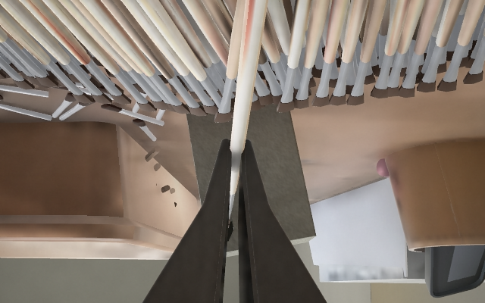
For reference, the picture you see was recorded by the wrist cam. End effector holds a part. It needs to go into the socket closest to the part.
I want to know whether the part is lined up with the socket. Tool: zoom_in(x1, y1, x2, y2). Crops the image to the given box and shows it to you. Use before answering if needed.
zoom_in(180, 170, 280, 270)
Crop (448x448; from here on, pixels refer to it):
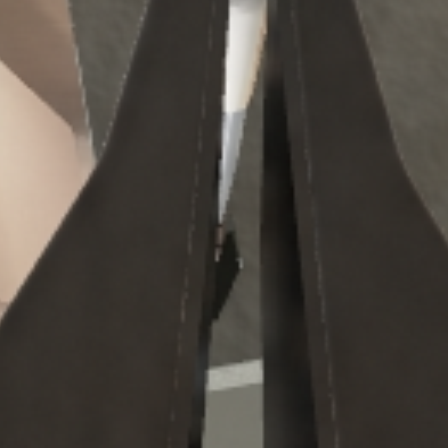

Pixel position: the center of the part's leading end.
(212, 232)

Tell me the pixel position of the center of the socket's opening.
(208, 267)

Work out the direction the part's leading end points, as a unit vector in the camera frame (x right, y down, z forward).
[-0.06, 0.39, 0.92]

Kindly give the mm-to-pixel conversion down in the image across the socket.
10.2

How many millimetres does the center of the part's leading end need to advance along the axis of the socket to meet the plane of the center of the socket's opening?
Hard to tell when looking along the axis: roughly 4 to 31 mm. A side view would settle it.

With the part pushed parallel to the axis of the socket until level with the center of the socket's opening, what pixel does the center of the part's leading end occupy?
(213, 242)

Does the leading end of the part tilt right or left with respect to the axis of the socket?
left

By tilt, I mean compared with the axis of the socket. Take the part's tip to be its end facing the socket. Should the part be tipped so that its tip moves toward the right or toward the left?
Its tip should move toward the right.

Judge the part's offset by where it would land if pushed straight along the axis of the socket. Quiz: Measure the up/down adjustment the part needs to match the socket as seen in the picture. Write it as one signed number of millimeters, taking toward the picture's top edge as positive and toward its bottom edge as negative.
-2 mm

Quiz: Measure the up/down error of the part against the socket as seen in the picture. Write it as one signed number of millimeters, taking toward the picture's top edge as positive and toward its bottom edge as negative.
+2 mm

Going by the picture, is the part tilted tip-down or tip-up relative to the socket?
tip-down
